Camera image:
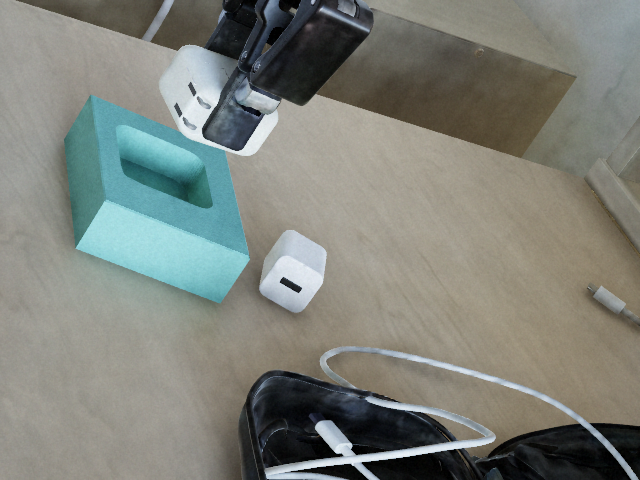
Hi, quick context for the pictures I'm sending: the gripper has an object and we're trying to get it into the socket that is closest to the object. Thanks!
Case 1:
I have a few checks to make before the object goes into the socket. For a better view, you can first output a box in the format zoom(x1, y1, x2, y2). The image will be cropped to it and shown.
zoom(40, 20, 290, 270)
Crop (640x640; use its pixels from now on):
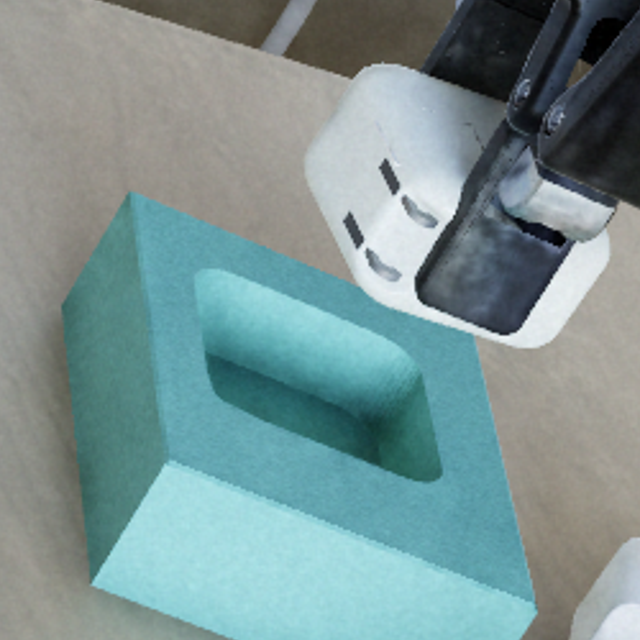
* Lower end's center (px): (415, 265)
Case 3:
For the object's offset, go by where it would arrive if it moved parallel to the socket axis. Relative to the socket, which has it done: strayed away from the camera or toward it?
away
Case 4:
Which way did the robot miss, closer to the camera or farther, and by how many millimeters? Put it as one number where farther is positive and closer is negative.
+5.6 mm
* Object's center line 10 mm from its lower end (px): (443, 224)
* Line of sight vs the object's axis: 66°
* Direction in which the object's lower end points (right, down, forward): [-0.54, 0.73, 0.42]
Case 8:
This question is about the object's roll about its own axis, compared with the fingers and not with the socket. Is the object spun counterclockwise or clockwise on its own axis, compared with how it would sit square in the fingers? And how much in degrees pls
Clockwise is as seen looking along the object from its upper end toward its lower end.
Counterclockwise, 14°
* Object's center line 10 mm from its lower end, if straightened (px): (442, 223)
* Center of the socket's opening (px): (317, 374)
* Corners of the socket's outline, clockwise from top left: (189, 255), (417, 349), (447, 495), (211, 399)
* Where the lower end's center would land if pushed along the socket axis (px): (345, 376)
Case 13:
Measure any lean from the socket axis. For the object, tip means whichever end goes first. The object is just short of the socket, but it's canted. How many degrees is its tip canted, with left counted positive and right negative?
+2°
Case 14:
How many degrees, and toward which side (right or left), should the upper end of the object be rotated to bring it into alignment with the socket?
2° to the left
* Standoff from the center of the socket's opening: 26.7 mm
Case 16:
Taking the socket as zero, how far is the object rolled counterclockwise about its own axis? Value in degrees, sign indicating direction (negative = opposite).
14
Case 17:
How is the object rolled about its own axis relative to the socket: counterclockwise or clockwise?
Counterclockwise
